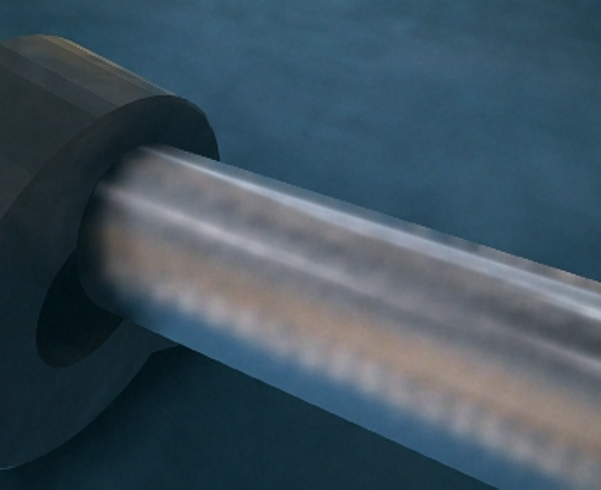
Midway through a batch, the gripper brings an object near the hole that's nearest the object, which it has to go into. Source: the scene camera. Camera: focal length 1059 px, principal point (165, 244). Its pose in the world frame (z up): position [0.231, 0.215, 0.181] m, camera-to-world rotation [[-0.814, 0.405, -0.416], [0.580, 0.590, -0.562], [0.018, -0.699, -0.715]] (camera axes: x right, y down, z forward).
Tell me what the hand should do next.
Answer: Tilt the object's rear end 7° down in the image and 11° farther from the camera, pivoting on its leading end. Shift the object 12.4 mm down in the image and 10.9 mm farther from the camera. Then guide it straight in.

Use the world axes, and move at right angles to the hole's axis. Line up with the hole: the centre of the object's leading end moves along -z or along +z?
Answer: -z

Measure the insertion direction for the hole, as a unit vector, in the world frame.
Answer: [0.27, -0.96, 0.00]

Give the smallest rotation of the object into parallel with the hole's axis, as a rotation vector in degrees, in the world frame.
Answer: [-12, -3, 1]

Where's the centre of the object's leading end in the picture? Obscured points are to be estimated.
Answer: (137, 227)

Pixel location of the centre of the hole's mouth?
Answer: (97, 291)

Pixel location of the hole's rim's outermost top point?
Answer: (143, 215)

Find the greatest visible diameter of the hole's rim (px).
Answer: 177

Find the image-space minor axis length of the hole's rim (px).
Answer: 80

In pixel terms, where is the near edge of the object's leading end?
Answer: (88, 197)

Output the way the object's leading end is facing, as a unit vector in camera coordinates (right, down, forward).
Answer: [-0.76, -0.30, 0.58]

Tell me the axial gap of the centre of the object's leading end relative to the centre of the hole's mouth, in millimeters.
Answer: 5.7

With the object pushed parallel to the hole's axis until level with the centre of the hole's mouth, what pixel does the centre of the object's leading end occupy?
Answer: (109, 211)

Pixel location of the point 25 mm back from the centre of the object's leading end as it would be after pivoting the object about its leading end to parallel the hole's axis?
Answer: (265, 302)

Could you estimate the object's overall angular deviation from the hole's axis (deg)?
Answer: 13

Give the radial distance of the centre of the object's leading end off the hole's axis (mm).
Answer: 16.5
